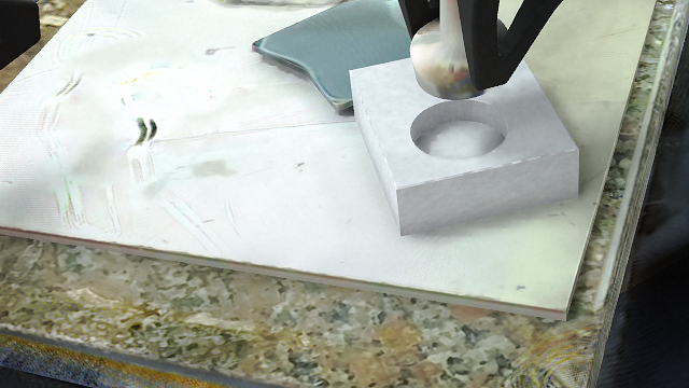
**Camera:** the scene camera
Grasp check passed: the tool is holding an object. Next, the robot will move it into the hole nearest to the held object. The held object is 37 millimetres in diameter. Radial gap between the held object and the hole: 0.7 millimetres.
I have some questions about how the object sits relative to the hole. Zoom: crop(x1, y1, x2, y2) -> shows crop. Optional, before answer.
crop(300, 0, 580, 280)
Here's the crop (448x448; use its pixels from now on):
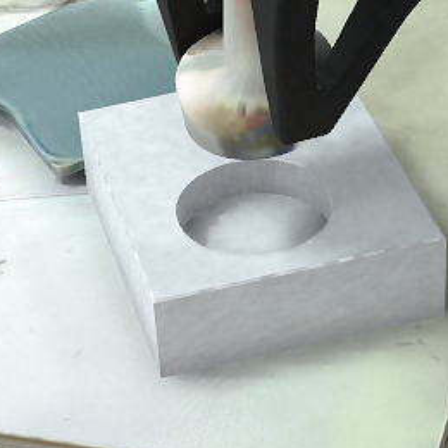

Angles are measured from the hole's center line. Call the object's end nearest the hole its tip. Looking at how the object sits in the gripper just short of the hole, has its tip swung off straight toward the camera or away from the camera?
Its tip has swung 6° away from the camera.

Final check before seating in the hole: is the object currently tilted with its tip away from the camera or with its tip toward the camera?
It is tilted with its tip 6° away from the camera.

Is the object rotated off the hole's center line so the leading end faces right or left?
right

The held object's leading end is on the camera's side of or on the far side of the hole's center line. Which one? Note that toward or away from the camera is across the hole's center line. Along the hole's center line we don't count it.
far side

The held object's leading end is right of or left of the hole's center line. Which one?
right

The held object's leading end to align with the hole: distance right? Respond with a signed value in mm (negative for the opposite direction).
-3.2
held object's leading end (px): (262, 109)
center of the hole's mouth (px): (254, 206)
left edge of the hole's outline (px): (175, 210)
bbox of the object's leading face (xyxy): [185, 58, 340, 162]
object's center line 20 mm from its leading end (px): (248, 43)
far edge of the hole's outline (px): (251, 159)
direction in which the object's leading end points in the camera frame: [0.22, 0.68, 0.70]
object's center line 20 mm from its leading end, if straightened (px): (258, 37)
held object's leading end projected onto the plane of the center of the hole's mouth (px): (266, 199)
